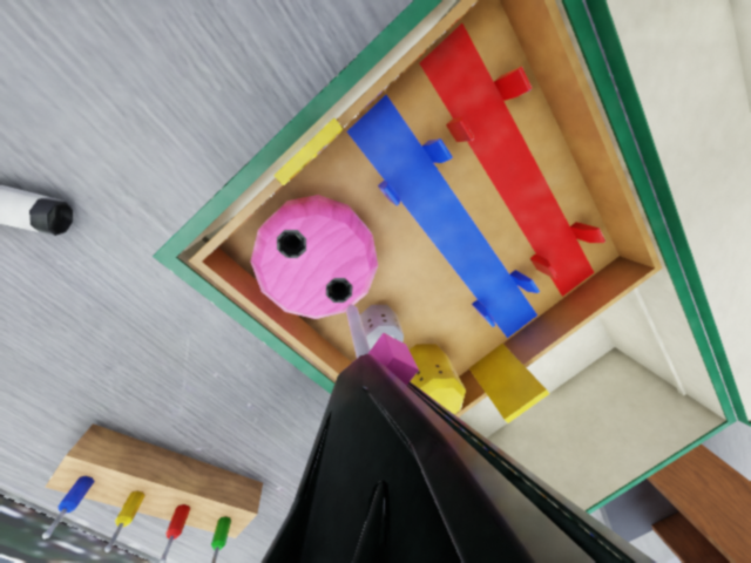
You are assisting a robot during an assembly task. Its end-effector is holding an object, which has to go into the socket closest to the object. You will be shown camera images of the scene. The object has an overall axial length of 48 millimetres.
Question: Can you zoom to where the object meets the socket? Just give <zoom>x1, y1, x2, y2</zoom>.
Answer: <zoom>270, 240, 390, 360</zoom>
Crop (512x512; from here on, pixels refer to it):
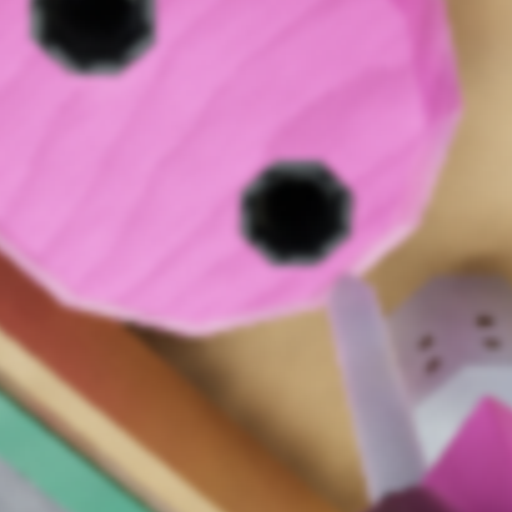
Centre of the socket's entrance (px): (296, 214)
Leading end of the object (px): (346, 280)
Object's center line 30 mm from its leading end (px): (401, 487)
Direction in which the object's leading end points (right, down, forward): [-0.19, -0.35, 0.92]
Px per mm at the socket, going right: 11.6
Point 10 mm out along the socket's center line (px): (303, 264)
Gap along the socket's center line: 0.0083 m
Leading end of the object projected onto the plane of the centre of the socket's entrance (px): (338, 238)
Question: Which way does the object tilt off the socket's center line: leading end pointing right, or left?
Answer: Left
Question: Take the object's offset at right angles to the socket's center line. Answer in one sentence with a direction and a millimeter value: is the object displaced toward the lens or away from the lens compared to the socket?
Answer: It is displaced 3.0 mm away from the lens.
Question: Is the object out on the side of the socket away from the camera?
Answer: Yes
